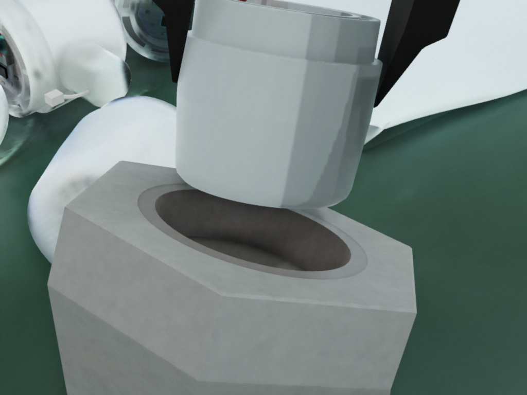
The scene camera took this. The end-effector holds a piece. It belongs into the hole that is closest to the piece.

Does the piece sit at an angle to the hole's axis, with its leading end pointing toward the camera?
yes

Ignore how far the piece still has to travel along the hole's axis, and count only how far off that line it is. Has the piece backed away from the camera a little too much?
Yes

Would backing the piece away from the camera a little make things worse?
Yes

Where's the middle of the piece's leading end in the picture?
[261, 187]

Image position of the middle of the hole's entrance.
[253, 227]

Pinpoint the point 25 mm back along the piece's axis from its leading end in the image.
[273, 107]

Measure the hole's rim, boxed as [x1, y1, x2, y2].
[154, 189, 350, 271]

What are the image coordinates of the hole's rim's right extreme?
[351, 255]

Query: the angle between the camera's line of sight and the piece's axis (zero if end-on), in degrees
77

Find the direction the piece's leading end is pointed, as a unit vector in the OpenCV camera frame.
[-0.15, 0.96, 0.24]

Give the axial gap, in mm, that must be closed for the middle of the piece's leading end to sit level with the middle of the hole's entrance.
6 mm

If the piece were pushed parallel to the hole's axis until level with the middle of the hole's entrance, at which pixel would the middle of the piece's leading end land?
[256, 204]

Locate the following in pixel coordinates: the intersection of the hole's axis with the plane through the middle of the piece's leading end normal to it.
[258, 209]
